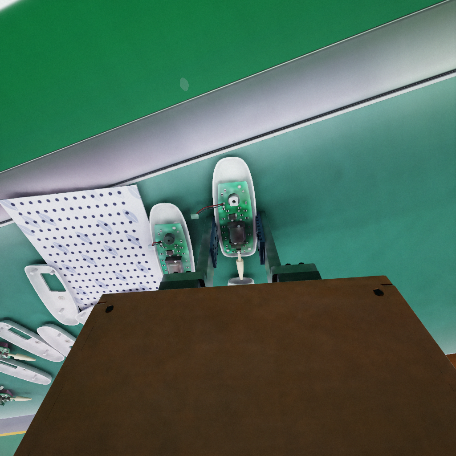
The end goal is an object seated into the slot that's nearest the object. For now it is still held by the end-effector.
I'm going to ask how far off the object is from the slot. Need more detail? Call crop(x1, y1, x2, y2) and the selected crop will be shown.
crop(190, 210, 290, 310)
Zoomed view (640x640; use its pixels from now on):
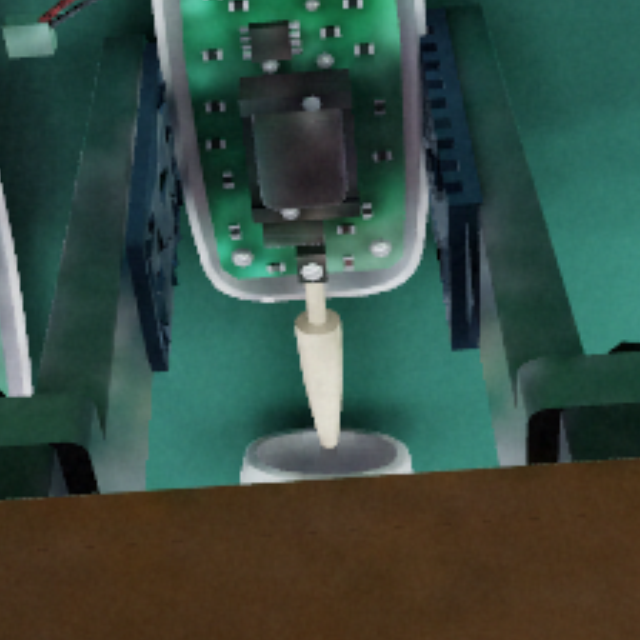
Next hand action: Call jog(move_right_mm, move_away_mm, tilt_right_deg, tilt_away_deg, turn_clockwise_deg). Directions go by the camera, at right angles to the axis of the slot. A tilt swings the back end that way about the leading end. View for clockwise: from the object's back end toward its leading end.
jog(-0.3, -1.7, 5, 1, 0)
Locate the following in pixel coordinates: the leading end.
[329, 441]
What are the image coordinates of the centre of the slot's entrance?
[326, 452]
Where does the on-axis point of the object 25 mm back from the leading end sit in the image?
[317, 318]
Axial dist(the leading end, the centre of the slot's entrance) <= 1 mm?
Yes
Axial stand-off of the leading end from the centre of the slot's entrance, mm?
1 mm
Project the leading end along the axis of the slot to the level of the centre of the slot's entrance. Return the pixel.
[329, 445]
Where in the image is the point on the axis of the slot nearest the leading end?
[326, 449]
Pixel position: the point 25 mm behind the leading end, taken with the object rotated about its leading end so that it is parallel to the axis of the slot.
[330, 317]
